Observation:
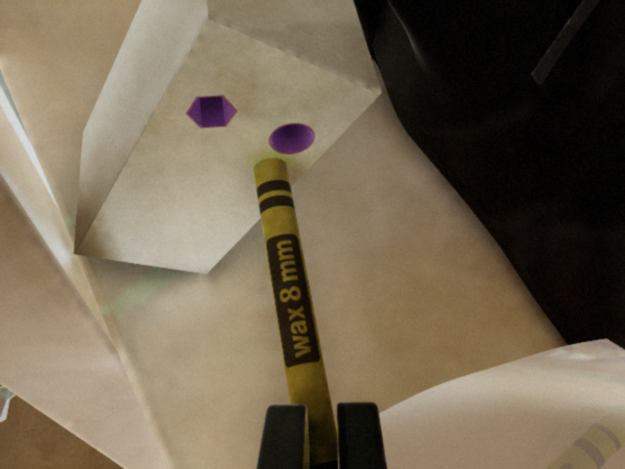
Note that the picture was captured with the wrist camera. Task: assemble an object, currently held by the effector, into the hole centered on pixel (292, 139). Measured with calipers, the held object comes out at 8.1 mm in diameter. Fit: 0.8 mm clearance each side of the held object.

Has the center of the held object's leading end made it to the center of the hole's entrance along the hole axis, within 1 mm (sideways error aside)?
Yes
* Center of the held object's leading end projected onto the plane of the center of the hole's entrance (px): (269, 163)
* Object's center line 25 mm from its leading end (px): (286, 263)
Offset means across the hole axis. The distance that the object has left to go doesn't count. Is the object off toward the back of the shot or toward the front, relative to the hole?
Toward the back
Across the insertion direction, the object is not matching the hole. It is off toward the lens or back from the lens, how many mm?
Back from the lens, 7.4 mm.
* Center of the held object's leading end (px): (269, 166)
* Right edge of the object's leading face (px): (286, 163)
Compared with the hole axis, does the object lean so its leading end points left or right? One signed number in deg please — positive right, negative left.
-1
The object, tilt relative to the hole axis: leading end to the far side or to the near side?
Near side
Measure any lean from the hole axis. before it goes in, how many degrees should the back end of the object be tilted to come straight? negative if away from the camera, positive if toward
+7°
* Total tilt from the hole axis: 8°
